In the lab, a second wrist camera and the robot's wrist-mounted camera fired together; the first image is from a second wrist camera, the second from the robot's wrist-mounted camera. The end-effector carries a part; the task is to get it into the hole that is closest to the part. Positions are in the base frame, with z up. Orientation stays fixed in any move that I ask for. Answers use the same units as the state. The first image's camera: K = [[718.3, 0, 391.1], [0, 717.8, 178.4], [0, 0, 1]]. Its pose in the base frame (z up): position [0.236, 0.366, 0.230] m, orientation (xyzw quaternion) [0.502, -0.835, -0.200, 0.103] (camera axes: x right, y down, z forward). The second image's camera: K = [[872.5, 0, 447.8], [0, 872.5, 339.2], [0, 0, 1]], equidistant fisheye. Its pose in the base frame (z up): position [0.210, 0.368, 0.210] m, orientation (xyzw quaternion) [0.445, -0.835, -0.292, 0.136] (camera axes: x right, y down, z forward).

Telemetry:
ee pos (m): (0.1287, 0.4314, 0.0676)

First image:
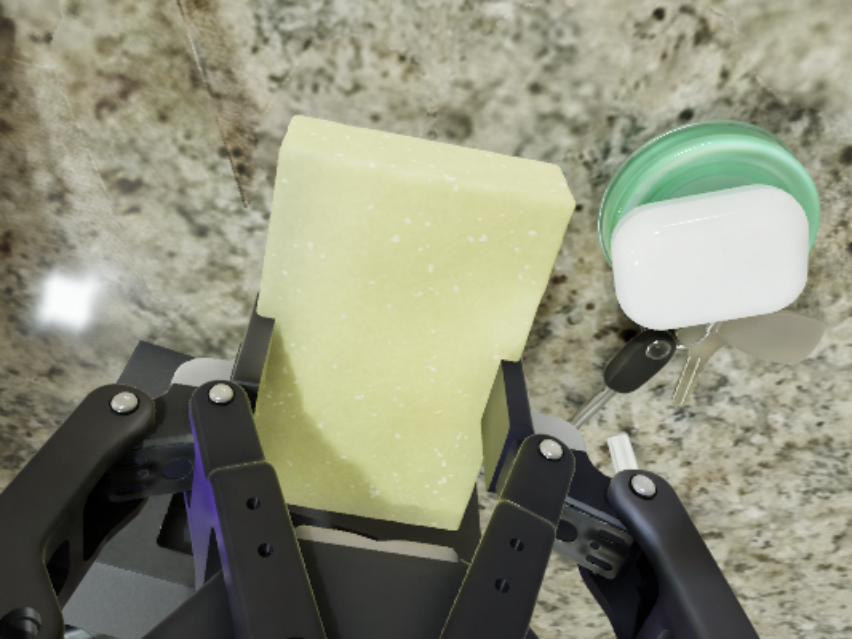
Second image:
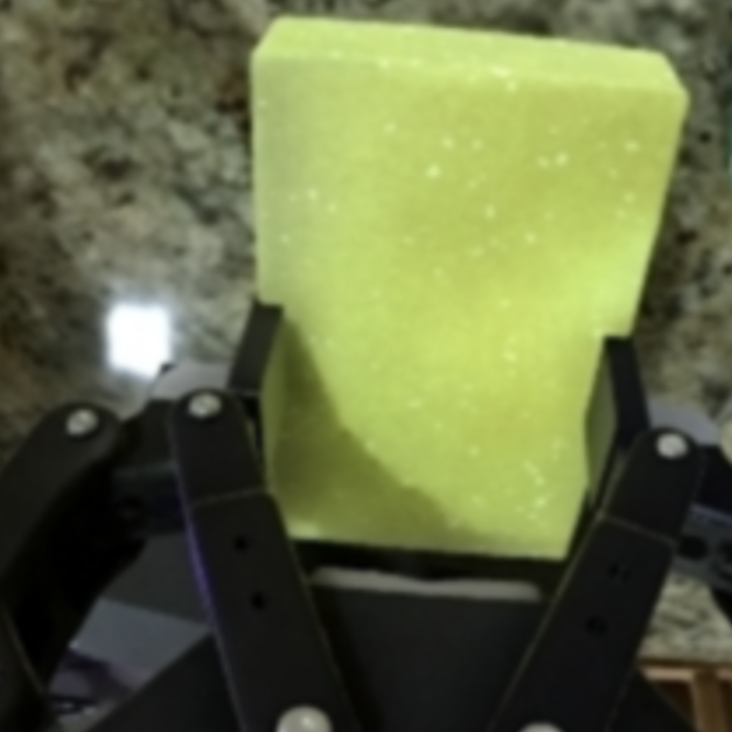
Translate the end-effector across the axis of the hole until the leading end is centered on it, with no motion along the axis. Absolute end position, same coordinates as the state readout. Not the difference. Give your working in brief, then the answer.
Now at (0.1287, 0.4314, 0.0676)
Move by (0.0100, 0.0086, -0.0035)
x: 0.1287 + 0.0100 = 0.1387
y: 0.4314 + 0.0086 = 0.4400
z: 0.0676 - 0.0035 = 0.0641
Answer: (0.1387, 0.4400, 0.0641)
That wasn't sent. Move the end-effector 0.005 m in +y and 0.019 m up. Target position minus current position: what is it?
(0.0000, 0.0050, 0.0190)
